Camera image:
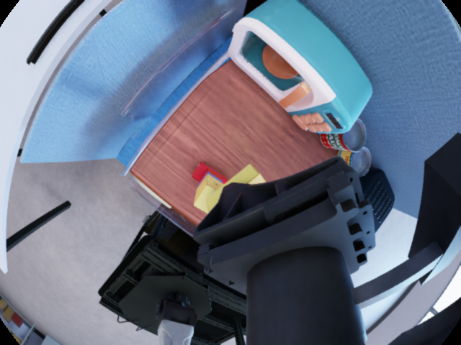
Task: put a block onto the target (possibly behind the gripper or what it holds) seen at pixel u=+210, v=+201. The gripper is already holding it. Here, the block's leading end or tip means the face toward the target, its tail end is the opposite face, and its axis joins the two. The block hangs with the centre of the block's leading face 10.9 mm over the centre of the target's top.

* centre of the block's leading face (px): [235, 190]
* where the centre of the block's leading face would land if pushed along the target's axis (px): [233, 187]
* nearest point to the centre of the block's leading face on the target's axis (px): [210, 205]
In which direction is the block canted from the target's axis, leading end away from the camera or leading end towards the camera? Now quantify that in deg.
towards, 11°
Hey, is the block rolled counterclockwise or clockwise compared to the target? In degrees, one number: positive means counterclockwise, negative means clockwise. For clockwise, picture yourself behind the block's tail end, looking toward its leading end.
-17
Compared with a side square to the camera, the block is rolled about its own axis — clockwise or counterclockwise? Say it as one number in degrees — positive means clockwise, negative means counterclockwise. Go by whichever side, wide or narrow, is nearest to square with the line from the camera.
-12
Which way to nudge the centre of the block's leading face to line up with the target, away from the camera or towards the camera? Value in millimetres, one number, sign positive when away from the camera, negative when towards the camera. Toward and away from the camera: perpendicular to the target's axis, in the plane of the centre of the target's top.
10
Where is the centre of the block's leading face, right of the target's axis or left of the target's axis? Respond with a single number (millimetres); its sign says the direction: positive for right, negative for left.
30
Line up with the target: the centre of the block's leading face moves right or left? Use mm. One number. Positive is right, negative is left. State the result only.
-30
